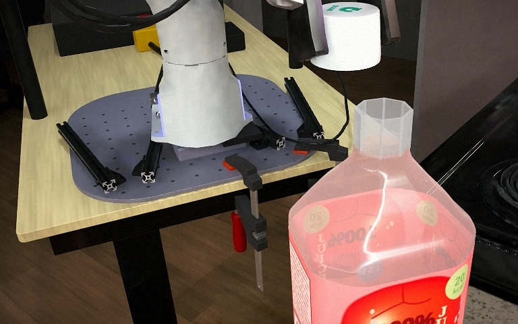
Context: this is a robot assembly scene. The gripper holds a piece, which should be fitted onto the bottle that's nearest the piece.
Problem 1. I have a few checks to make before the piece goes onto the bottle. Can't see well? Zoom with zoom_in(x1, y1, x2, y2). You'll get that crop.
zoom_in(260, 0, 470, 210)
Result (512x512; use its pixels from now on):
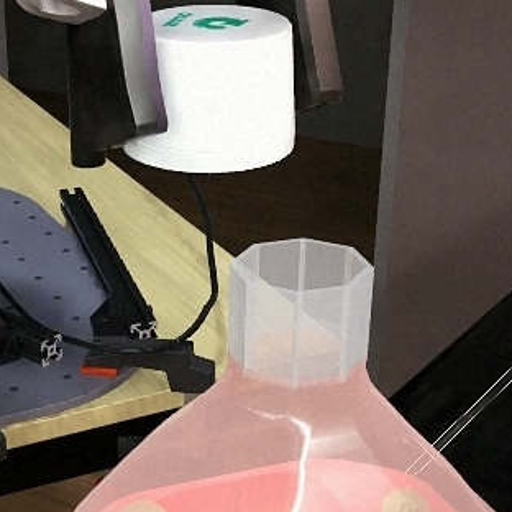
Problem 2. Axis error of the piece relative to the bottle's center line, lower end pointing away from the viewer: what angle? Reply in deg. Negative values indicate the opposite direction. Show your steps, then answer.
Lower end at [207, 144]
20 mm back along its center line: [210, 40]
If it were straight, that would be at [208, 40]
The difference has a component of 0.1 px toward the viewer
At about 1.4 px/mm, that's 0.1 / 1.4 = 0.1 mm
Its top leans asin(0.1 / 20) = 0° that way
So: 0
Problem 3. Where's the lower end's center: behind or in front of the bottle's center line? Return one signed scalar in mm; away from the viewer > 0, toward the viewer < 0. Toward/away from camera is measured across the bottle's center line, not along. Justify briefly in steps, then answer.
Lower end at [207, 144], bottle at [300, 265]
Gap along the axis ≈ 22.5 mm
Pushed straight on, it lands at [206, 252]
Its miss has a component of 11.5 px away from the viewer
Scale that way ≈ 2.01 px/mm
Offset = 11.5 / 2.01 = 5.7 mm
So: 5.7
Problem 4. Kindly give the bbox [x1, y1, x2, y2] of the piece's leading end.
[122, 118, 293, 173]
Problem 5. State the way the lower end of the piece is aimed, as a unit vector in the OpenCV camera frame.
[0.04, 0.87, 0.49]
